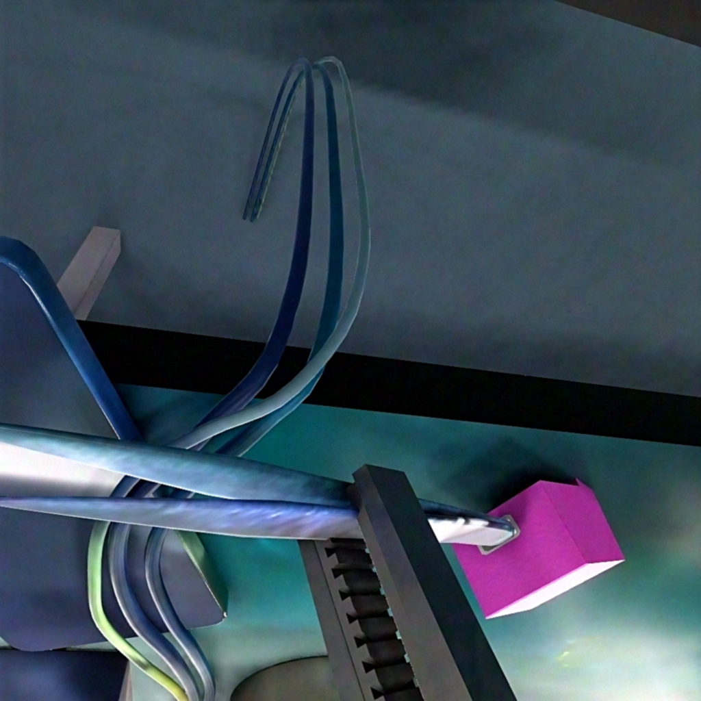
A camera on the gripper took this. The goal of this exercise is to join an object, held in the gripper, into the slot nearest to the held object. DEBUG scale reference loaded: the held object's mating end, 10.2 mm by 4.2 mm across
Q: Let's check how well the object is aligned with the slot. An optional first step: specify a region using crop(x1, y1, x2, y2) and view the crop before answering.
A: crop(420, 470, 590, 640)
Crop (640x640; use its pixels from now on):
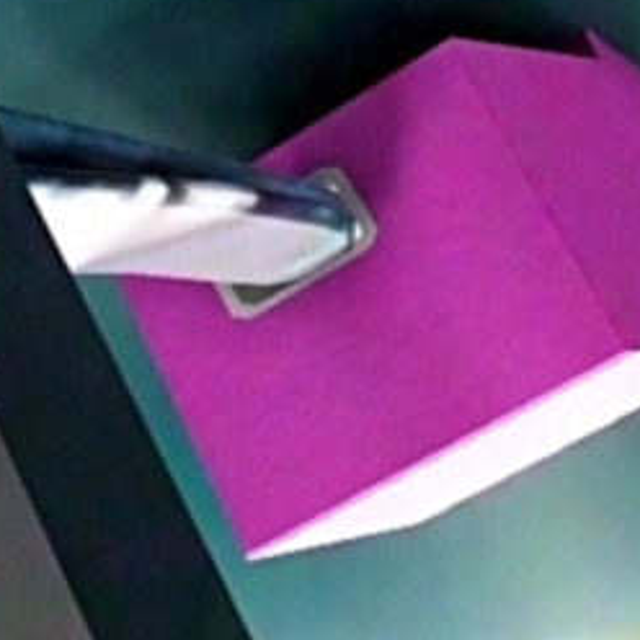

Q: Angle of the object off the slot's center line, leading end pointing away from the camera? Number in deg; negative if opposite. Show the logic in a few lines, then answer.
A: If it were straight, the object would be seen about 27° from end-on
It's seen about 27° from end-on
Its tail end leans 27 - 27 = 0°
Final answer: 0

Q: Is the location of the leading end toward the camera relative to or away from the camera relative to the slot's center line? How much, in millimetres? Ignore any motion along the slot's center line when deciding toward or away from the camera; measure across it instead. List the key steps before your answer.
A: Leading end at x=315, y=241, slot at x=286, y=243
Gap along the axis ≈ 3.9 mm
Pushed straight in, it lands at x=341, y=241
Its miss has a component of 55.0 px toward the camera
Scale that way ≈ 12.67 px/mm
Offset = 55.0 / 12.67 = 4.3 mm
Final answer: toward, 4.3 mm

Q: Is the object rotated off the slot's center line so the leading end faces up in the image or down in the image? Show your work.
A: Leading end at x=315, y=241
30 mm back along its center line: x=84, y=210
If it were straight, that would be at x=89, y=243
The difference has a component of 33.4 px up in the image
At about 17.1 px/mm, that's 33.4 / 17.1 = 2.0 mm
Its tail end leans asin(2.0 / 30) = 4° that way, so its leading end points down in the image
Final answer: down
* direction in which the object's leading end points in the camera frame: [0.66, 0.28, 0.70]
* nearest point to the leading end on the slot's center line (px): x=260, y=243
